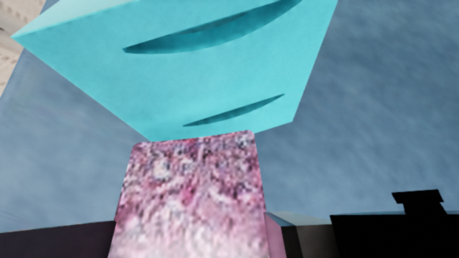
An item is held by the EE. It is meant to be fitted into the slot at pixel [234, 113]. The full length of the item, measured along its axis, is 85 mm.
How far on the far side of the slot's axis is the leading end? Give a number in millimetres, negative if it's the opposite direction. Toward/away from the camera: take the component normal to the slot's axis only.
-8.8

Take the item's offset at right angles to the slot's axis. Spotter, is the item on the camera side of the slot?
Yes

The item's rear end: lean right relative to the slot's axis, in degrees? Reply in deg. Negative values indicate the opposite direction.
-11.8

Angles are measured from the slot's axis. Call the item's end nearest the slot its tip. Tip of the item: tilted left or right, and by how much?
Right by 11.8°

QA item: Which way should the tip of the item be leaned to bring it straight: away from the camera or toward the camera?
The tip should be leaned 6.2° away from the camera.
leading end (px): [192, 137]
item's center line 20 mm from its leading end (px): [189, 184]
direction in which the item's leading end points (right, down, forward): [-0.06, -0.88, 0.47]
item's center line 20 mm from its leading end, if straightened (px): [198, 181]
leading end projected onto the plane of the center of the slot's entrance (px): [188, 113]
